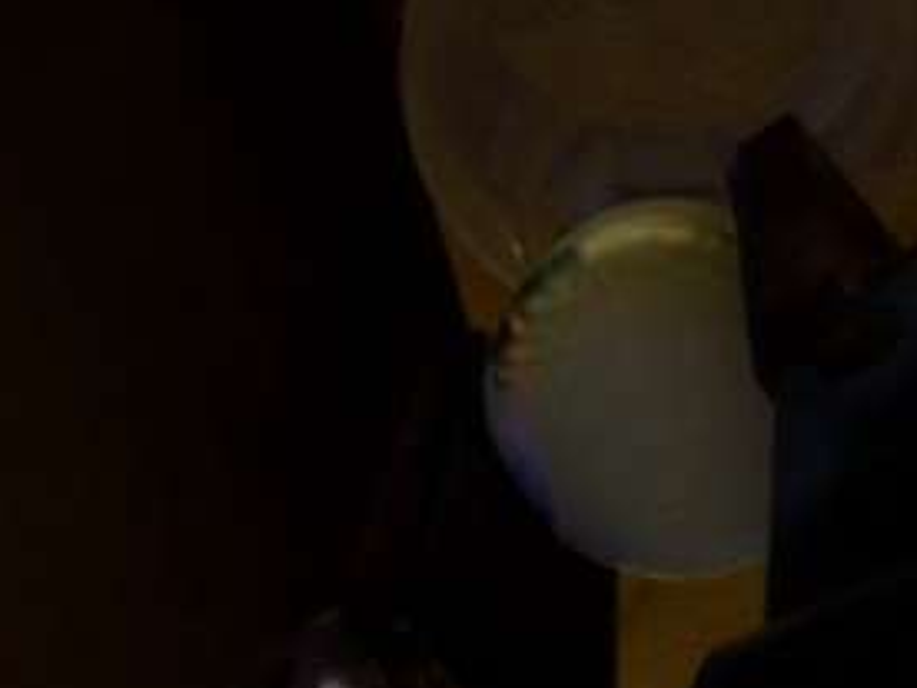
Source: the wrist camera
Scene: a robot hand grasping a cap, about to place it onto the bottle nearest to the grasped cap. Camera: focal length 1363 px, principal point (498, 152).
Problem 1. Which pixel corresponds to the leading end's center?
(679, 368)
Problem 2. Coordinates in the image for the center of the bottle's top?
(659, 269)
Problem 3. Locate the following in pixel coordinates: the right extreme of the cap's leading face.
(859, 379)
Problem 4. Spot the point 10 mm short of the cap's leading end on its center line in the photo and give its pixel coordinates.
(661, 407)
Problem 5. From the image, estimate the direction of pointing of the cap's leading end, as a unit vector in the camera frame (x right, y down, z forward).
[0.26, -0.15, 0.95]
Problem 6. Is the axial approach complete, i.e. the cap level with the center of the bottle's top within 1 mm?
no
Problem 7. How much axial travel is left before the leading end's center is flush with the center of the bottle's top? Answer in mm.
15.2 mm
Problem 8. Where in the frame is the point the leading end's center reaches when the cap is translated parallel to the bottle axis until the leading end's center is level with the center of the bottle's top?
(678, 272)
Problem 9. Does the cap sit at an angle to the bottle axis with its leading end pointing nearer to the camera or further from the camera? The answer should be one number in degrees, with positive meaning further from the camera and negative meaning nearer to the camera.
+18
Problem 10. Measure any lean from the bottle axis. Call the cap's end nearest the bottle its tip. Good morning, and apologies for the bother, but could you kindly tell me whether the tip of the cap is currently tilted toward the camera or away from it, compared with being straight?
Away
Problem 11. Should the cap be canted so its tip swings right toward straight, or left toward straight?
Left
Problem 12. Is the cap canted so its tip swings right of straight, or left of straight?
Right
